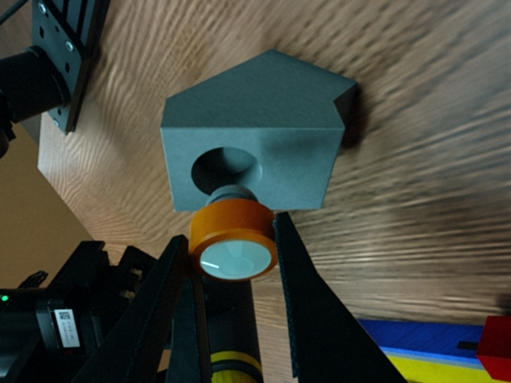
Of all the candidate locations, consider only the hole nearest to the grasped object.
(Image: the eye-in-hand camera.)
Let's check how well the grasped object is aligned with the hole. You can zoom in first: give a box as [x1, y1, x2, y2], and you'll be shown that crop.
[120, 20, 410, 310]
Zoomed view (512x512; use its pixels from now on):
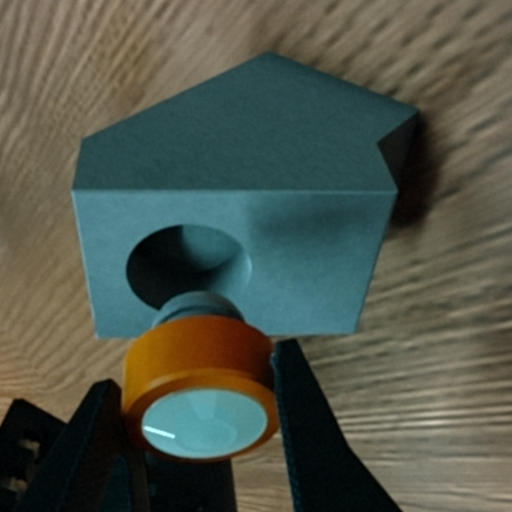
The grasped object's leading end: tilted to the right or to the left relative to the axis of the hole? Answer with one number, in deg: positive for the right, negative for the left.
-1
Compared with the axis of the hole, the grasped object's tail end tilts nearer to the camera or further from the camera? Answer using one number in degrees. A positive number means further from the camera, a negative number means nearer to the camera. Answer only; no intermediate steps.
0
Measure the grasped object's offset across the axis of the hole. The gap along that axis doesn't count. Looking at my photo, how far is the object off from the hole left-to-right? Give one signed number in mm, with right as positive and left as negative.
+2.1 mm
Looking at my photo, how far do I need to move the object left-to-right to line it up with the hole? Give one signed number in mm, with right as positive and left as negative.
-2.1 mm
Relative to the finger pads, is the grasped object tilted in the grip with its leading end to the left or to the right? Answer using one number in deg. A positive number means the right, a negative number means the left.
0
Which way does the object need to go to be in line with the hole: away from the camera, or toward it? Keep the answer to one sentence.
It needs to go away from the camera.
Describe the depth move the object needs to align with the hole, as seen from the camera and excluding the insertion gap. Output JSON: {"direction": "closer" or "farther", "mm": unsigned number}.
{"direction": "farther", "mm": 10.3}
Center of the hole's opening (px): (188, 273)
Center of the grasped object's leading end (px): (199, 318)
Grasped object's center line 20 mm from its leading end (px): (203, 392)
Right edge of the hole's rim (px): (251, 271)
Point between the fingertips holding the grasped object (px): (202, 379)
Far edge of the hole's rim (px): (190, 316)
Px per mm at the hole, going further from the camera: 2.8
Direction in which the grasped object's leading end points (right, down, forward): [-0.09, -0.72, 0.69]
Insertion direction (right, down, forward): [-0.08, -0.71, 0.69]
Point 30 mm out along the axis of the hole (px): (191, 361)
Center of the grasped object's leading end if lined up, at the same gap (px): (191, 348)
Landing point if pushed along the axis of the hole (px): (195, 243)
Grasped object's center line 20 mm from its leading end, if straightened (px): (202, 392)
